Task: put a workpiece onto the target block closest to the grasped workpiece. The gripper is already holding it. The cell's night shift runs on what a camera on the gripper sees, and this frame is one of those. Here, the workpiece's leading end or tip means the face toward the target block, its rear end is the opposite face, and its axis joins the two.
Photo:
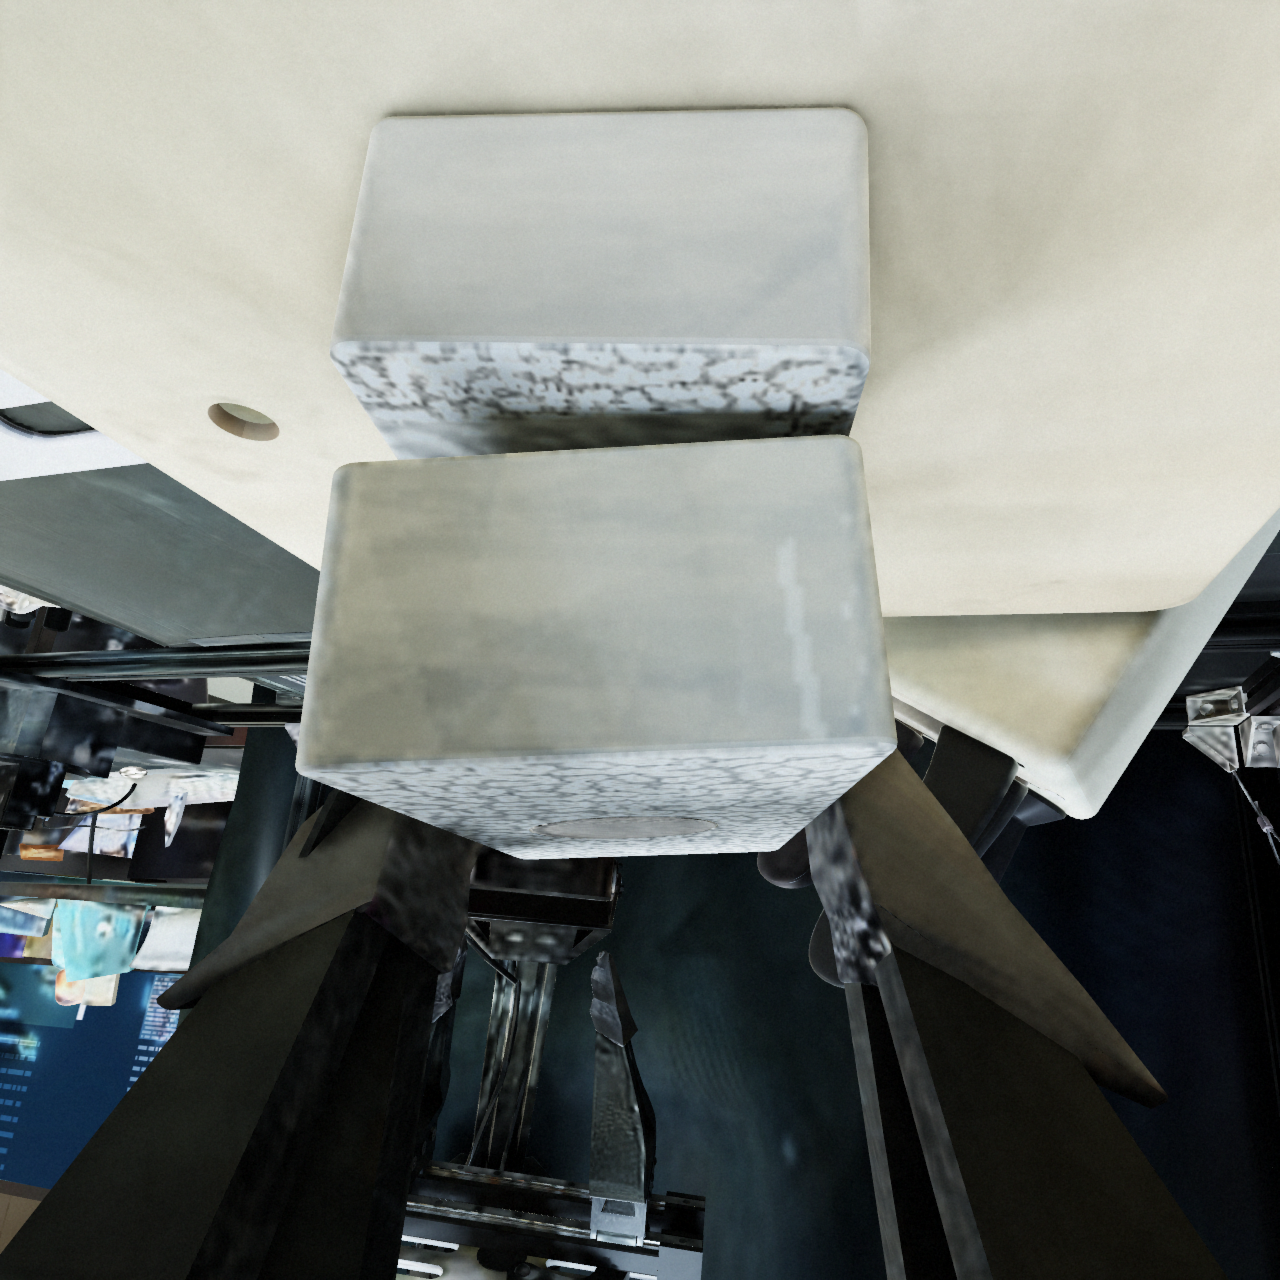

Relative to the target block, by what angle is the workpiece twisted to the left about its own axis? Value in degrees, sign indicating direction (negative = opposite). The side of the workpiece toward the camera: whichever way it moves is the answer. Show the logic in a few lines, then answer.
Across its leading end, its midline runs from (459, 634) to (798, 618)
Matched to the target block, that would run from (460, 635) to (798, 617)
So it's rolled about 1° to the right
So: -1
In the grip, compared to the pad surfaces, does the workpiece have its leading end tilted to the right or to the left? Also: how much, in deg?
Left, 1°
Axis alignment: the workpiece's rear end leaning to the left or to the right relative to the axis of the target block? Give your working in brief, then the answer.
Leading end at (627, 626)
20 mm back along its center line: (632, 816)
If it were straight, that would be at (610, 816)
The difference has a component of 21.5 px to the right
At about 10.11 px/mm, that's 21.5 / 10.11 = 2.1 mm
Its rear end leans asin(2.1 / 20) = 6° that way, so its leading end points to the left
So: Right
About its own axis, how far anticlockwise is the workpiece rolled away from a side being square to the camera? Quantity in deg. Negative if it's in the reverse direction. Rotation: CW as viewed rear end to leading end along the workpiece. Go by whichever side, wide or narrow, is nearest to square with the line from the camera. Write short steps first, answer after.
Across its leading end, its midline runs from (459, 634) to (798, 618)
Square to the camera, that would run from (457, 630) to (796, 622)
So it's rolled about 4° anticlockwise
So: +4
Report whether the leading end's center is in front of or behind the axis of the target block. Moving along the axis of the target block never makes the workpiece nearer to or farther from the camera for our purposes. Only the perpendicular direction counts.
Behind
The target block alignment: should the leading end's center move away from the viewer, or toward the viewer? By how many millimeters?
Toward, 3.0 mm
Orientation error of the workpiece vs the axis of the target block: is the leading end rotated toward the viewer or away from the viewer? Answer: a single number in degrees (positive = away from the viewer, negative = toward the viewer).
+1
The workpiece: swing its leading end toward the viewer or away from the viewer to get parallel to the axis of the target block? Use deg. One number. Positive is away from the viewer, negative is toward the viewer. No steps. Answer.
-1
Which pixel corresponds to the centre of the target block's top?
(631, 568)
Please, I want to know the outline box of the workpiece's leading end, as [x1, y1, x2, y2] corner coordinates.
[322, 429, 866, 713]
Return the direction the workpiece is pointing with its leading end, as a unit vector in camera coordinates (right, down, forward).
[-0.03, -0.94, 0.33]
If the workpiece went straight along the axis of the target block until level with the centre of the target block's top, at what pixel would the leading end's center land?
(631, 579)
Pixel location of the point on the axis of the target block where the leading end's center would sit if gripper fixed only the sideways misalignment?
(627, 617)
